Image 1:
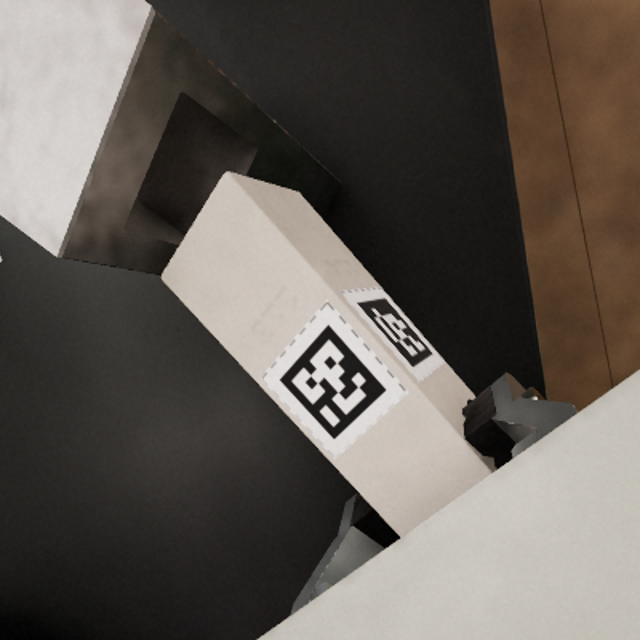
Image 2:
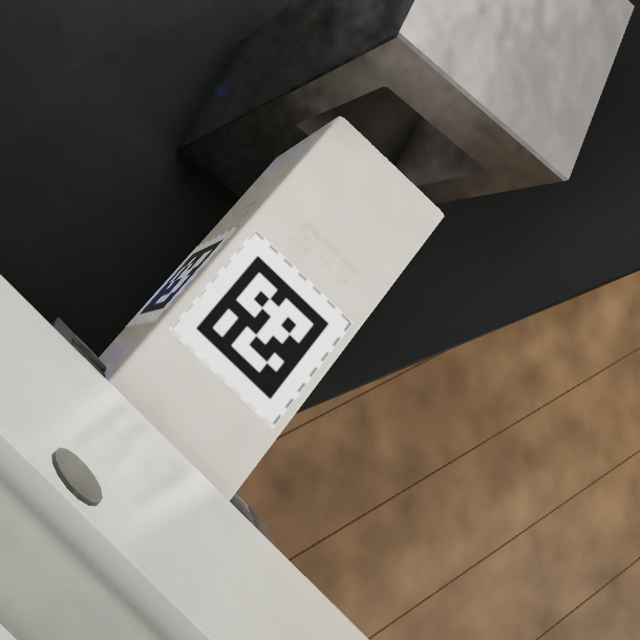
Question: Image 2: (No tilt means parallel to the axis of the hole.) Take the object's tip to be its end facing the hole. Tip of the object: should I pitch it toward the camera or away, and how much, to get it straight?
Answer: Toward, 5°

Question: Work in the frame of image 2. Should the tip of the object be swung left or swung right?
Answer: It should be swung left.

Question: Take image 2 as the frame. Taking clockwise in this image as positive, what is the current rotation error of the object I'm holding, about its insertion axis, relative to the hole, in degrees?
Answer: -9°

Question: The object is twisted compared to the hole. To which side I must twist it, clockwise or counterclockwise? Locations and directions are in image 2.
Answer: Clockwise

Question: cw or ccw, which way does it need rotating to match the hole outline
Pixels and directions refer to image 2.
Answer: cw

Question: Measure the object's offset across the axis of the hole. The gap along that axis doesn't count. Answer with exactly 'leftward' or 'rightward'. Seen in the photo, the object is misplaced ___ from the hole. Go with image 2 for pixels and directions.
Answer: leftward

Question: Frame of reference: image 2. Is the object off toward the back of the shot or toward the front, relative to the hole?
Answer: Toward the front
